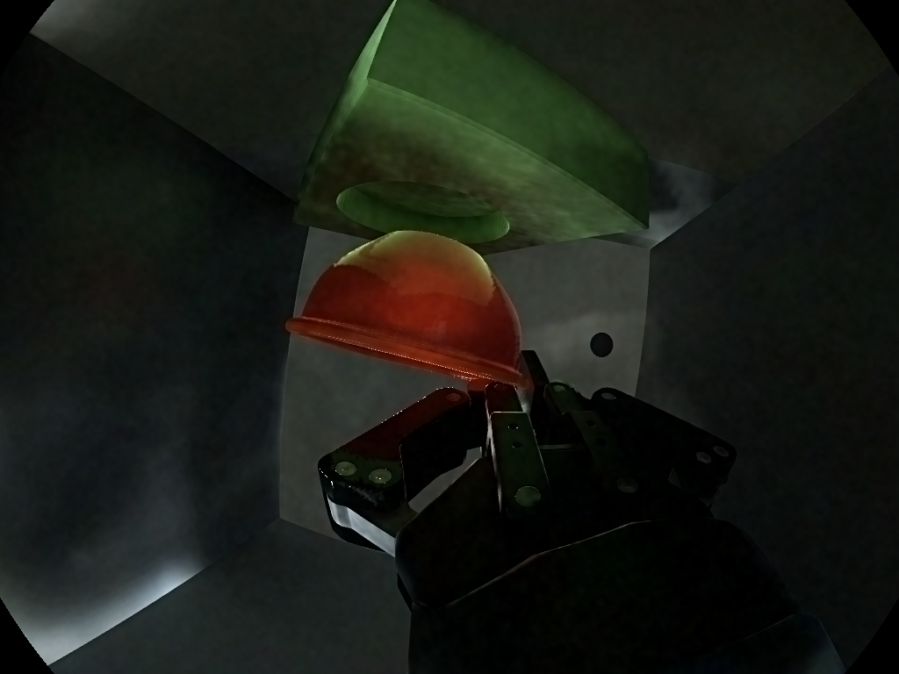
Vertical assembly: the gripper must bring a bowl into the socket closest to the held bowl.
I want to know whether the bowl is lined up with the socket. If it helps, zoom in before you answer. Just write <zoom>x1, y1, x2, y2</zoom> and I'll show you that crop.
<zoom>200, 30, 600, 430</zoom>
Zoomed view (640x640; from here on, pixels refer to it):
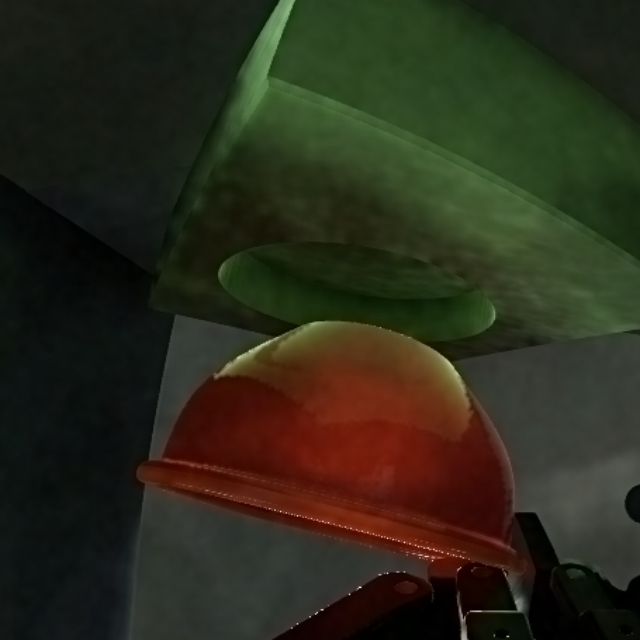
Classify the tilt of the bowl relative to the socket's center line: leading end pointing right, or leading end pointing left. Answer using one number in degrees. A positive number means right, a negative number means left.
6
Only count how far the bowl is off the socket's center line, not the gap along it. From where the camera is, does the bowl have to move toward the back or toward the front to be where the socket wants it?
front
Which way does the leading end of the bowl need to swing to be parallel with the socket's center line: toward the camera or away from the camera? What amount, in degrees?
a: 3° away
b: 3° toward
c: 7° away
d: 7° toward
d
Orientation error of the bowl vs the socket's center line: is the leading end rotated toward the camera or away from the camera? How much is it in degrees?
Away, 7°
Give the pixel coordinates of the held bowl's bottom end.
(373, 357)
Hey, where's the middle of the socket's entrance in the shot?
(355, 301)
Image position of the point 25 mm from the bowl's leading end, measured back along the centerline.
(352, 438)
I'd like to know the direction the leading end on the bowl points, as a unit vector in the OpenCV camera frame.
[0.23, -0.96, 0.13]
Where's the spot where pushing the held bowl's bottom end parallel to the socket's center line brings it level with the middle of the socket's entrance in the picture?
(381, 310)
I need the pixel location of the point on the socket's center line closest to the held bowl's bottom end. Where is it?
(347, 349)
